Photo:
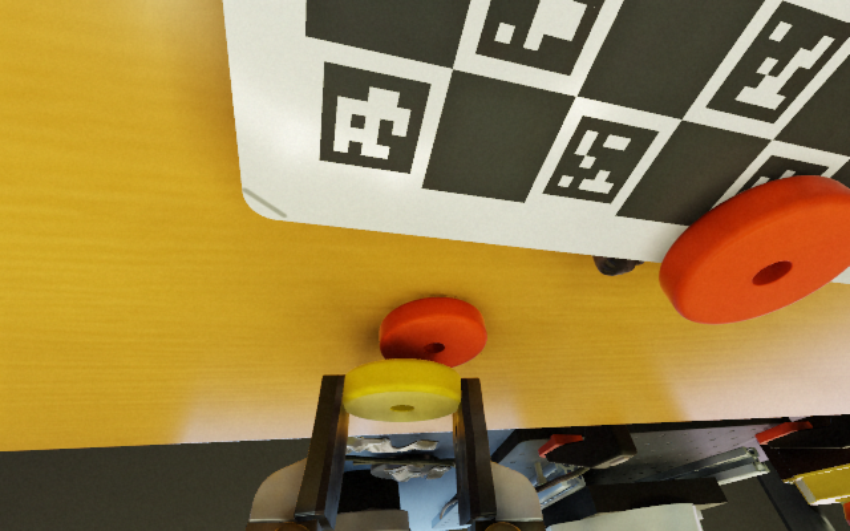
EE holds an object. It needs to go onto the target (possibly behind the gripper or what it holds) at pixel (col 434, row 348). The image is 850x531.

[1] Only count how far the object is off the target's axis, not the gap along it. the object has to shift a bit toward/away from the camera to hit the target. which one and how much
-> away, 2.9 mm
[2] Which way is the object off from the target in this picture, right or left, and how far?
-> Left, 11.5 mm
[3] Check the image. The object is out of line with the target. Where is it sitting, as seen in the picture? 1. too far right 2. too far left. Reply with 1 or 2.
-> 2
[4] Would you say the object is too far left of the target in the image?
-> Yes
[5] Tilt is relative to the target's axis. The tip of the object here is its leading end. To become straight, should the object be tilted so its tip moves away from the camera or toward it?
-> It should be tilted so its tip moves away from the camera.
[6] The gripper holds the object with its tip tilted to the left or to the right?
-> The tip is tilted to the right.
